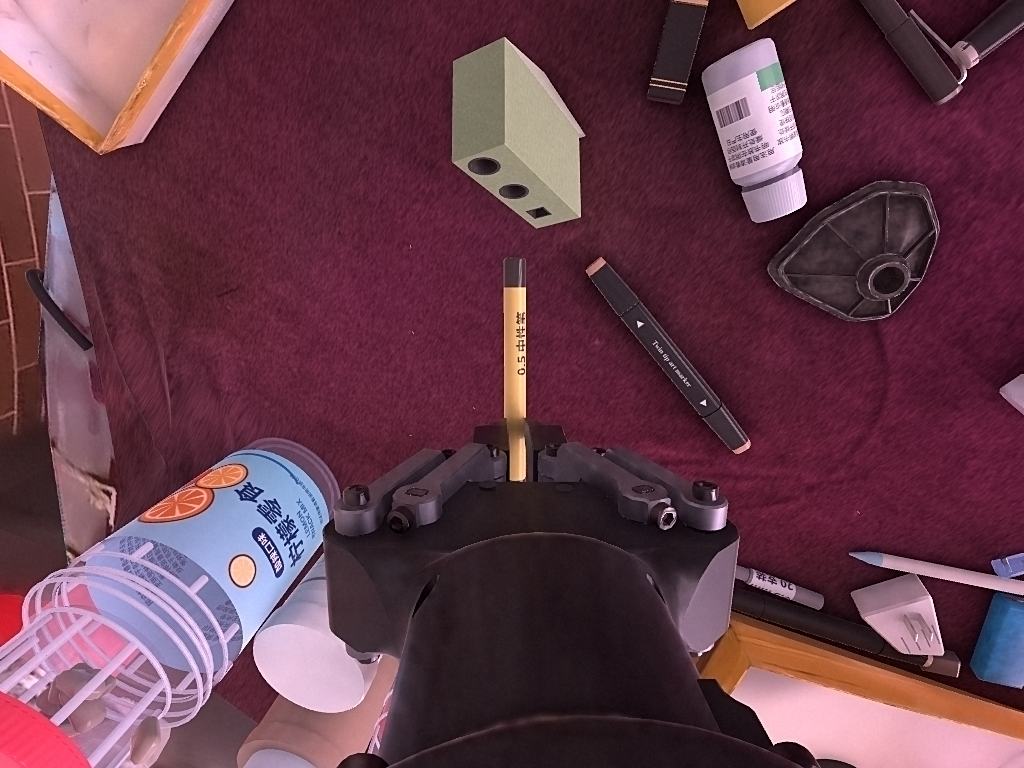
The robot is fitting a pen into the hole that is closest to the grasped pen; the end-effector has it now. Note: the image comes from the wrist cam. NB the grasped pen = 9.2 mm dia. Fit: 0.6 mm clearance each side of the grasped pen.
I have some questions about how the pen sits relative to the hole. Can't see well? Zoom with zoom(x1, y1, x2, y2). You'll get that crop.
zoom(400, 140, 610, 350)
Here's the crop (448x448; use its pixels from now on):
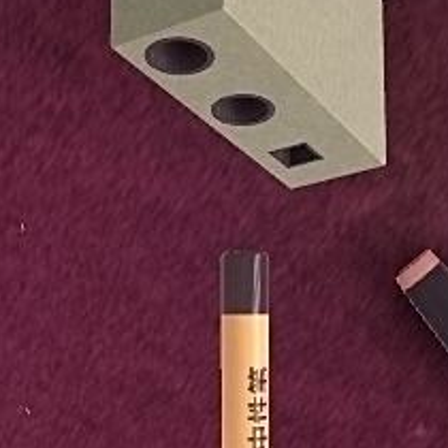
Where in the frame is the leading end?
(244,251)
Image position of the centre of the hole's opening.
(243,110)
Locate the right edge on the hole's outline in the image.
(268,110)
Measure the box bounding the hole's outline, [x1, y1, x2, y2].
[217, 97, 268, 123]
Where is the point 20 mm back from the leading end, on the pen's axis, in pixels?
(245,356)
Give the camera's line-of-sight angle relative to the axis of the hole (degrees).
62°
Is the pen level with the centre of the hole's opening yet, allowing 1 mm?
no
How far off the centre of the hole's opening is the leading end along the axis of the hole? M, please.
0.0319 m
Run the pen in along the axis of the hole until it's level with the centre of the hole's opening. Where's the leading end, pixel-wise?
(244,95)
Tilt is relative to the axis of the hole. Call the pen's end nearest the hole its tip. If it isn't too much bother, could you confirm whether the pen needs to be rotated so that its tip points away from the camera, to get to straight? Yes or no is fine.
Yes
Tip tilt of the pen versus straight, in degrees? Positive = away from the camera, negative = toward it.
-18°
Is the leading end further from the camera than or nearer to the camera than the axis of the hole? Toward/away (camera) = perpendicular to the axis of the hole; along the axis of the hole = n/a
nearer
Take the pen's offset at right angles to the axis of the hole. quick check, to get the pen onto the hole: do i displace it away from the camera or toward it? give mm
away from the camera, 5.6 mm
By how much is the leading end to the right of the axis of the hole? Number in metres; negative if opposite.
0.0002
